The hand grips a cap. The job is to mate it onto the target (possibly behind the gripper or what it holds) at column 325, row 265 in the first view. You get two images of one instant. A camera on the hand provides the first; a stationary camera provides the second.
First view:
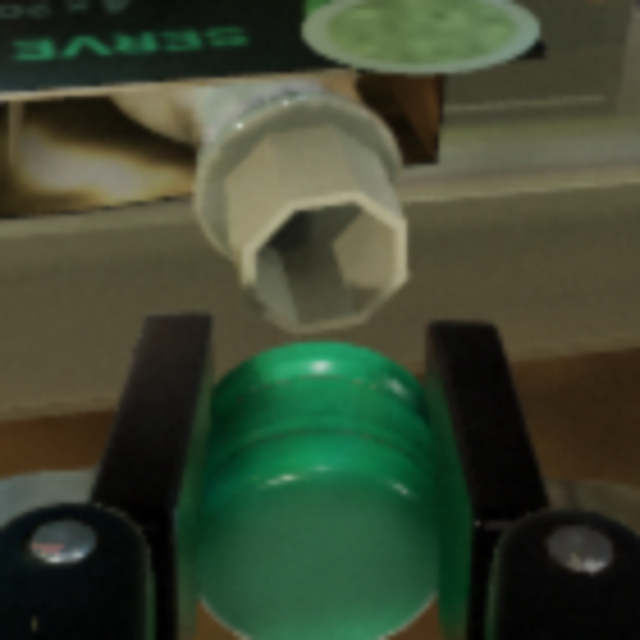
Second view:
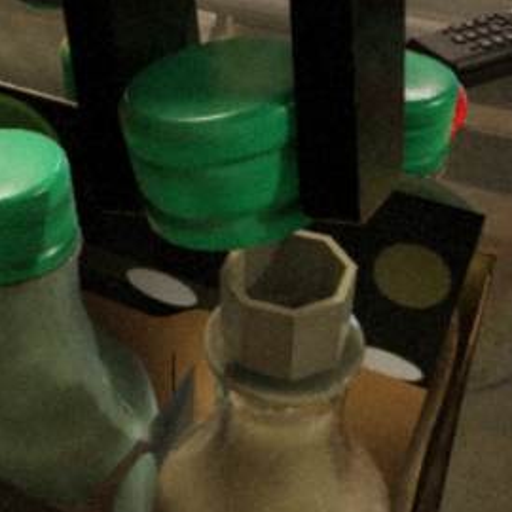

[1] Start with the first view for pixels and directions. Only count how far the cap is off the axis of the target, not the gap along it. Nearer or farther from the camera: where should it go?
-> nearer
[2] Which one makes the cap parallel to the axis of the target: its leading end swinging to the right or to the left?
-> left
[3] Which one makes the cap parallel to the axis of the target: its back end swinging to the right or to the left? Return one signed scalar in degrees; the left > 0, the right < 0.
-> -12
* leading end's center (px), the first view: (317, 432)
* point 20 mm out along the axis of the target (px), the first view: (368, 388)
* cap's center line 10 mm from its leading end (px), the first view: (316, 508)
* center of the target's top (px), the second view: (287, 268)
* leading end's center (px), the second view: (241, 195)
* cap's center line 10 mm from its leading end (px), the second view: (226, 128)
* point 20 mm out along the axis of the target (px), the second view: (295, 155)
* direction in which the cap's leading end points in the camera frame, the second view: [0.21, 0.80, 0.56]
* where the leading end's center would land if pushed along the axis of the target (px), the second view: (240, 291)
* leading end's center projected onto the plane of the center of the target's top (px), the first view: (286, 323)
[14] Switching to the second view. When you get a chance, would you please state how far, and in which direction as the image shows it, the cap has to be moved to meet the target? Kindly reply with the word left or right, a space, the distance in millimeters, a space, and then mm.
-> right 6.8 mm
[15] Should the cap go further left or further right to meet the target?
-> right
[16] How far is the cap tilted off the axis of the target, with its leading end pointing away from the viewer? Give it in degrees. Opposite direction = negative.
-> -4
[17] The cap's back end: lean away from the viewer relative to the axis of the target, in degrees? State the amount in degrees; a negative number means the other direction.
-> 4
